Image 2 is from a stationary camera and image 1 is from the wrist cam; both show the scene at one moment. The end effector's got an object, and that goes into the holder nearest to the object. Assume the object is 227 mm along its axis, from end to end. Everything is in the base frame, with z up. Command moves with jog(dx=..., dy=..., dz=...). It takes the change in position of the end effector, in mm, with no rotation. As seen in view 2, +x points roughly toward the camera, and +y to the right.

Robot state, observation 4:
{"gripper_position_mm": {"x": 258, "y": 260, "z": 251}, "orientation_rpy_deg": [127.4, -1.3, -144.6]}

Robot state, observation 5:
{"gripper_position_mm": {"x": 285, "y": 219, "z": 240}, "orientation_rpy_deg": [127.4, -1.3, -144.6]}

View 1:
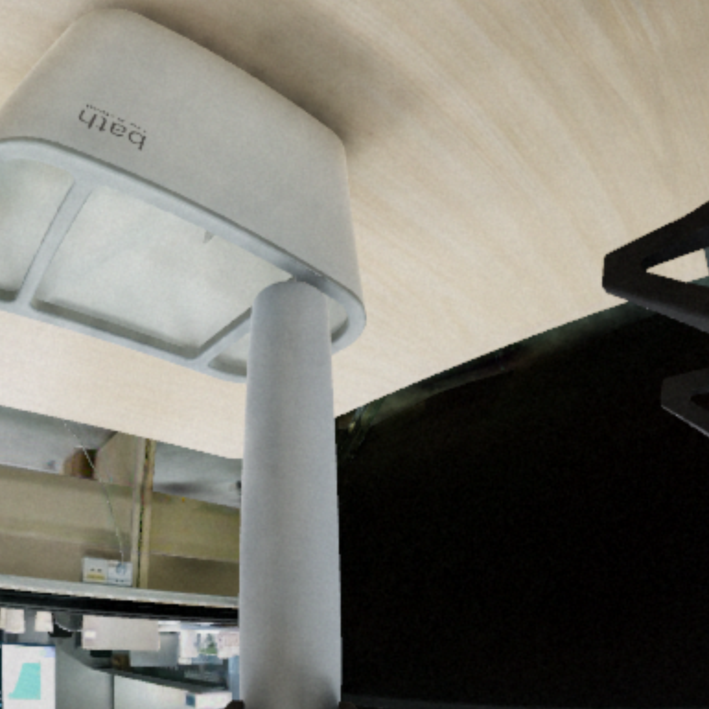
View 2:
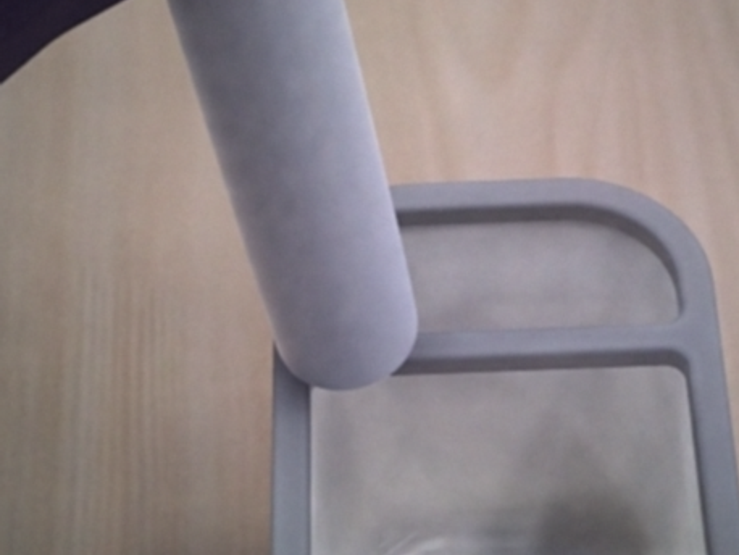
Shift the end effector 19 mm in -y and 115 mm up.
jog(dx=0, dy=-19, dz=115)
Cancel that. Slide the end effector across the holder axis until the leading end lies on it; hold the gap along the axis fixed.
jog(dx=-15, dy=27, dz=0)
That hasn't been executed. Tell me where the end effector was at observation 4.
{"x": 258, "y": 260, "z": 251}
